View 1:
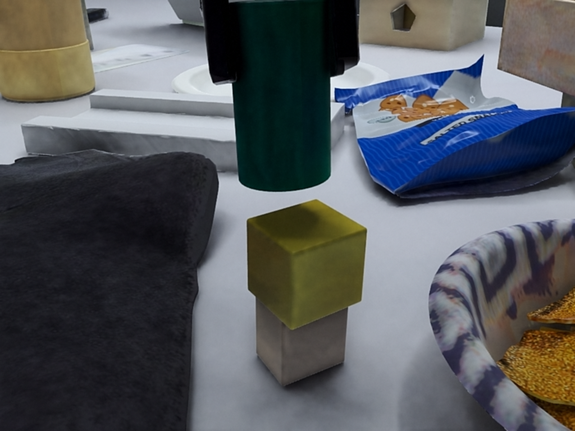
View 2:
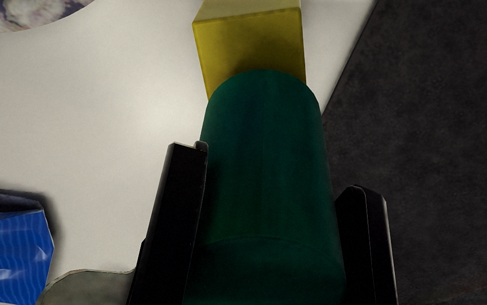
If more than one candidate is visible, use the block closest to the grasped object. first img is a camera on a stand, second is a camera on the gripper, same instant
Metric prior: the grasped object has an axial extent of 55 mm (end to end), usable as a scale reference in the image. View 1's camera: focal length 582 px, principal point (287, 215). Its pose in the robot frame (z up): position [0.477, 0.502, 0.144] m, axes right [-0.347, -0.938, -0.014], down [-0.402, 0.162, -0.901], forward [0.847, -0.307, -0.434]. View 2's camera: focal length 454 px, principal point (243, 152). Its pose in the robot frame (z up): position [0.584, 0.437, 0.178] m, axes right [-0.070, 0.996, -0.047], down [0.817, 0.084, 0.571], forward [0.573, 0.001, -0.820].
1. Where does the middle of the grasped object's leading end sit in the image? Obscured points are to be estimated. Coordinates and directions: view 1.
(284, 177)
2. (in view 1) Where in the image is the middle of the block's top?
(305, 222)
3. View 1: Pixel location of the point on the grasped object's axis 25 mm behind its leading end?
(280, 102)
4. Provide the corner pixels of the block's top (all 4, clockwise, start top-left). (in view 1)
(245, 217), (317, 197), (369, 228), (291, 253)
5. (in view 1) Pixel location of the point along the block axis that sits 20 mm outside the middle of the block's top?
(305, 166)
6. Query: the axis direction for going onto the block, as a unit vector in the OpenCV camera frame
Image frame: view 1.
[0.01, 0.90, 0.43]
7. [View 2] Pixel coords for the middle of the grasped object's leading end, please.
(262, 117)
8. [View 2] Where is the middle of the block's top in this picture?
(252, 65)
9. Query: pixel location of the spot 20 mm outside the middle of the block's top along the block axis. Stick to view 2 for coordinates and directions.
(249, 99)
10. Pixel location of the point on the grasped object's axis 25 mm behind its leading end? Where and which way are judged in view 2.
(261, 181)
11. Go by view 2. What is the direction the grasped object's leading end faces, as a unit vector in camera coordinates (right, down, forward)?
[0.04, -0.63, 0.77]
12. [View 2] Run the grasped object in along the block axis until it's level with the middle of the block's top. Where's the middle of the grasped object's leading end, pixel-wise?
(263, 94)
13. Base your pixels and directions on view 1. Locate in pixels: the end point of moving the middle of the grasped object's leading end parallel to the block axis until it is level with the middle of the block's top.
(285, 214)
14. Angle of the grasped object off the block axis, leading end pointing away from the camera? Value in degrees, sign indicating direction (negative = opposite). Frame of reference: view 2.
-5
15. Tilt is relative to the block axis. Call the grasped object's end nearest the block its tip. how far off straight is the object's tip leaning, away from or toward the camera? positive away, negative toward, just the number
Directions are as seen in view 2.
-5°
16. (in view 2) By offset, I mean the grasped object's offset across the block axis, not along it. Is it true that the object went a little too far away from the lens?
Yes
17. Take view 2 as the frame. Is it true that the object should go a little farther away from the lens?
No
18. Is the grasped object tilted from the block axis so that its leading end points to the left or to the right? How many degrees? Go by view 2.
0°
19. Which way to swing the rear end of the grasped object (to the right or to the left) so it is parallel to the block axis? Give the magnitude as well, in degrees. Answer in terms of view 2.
0°
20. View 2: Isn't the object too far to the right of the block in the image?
Yes
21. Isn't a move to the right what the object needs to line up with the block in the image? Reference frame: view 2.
No
